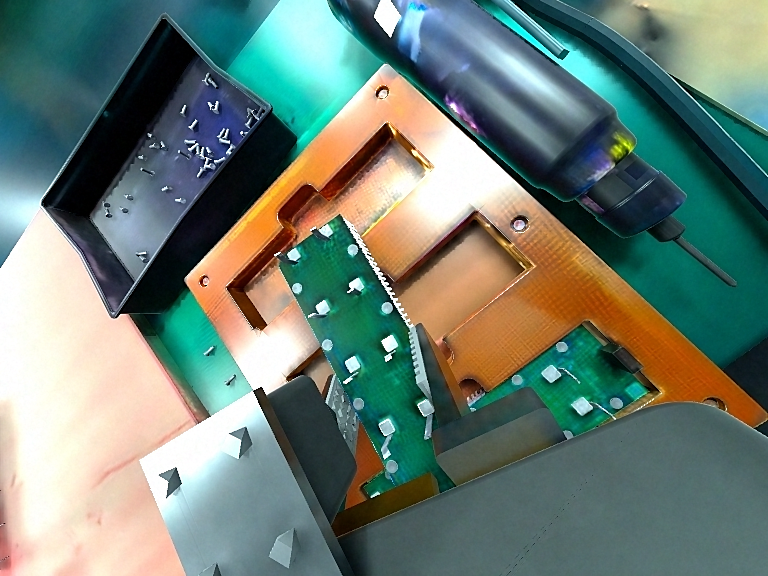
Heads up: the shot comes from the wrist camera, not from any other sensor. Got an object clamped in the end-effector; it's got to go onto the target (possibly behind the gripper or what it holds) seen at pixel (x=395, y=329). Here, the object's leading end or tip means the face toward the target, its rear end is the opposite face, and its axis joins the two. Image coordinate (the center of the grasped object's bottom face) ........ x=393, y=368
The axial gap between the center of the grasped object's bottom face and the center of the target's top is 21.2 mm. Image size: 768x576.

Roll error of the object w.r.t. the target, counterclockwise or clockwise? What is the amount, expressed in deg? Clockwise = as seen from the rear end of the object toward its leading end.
9 degrees clockwise
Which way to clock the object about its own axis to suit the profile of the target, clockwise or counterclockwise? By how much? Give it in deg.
9 degrees counterclockwise
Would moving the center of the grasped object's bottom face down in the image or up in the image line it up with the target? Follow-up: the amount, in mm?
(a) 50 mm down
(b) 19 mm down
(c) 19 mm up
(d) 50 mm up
c
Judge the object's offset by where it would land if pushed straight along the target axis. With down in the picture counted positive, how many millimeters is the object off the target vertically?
19 mm
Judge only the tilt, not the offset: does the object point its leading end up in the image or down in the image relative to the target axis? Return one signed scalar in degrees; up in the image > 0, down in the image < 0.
1
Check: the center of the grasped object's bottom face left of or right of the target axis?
Right
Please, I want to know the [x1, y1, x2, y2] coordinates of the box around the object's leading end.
[295, 225, 517, 530]
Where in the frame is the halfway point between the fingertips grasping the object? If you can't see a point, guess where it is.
x=385, y=367
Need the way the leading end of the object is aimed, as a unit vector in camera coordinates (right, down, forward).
[0.24, 0.04, 0.97]
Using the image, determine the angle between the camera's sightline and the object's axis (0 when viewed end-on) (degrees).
19
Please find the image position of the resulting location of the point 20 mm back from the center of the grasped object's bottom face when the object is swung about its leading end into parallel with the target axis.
x=384, y=379
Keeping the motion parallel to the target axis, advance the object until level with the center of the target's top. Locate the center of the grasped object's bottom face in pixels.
x=400, y=359
